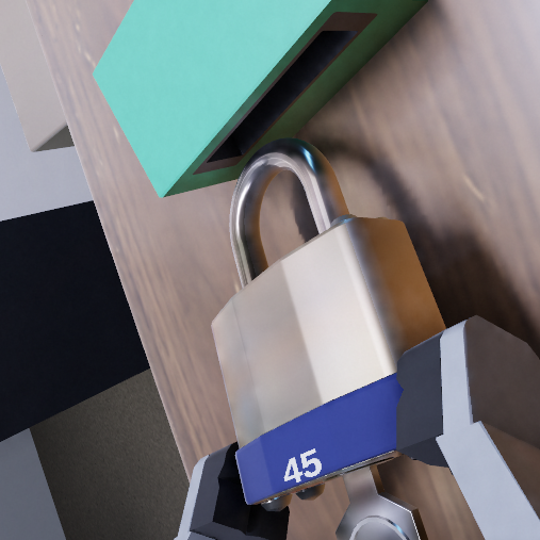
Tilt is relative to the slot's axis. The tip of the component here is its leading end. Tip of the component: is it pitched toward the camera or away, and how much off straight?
Away, 14.3°
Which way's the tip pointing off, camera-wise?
Away from the camera.
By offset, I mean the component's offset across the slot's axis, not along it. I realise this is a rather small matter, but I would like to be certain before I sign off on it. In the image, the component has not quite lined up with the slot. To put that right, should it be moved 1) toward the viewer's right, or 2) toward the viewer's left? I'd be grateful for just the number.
1
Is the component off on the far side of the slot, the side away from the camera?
Yes
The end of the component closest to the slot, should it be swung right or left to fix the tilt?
It should be swung left.
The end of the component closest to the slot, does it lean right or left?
It leans right.
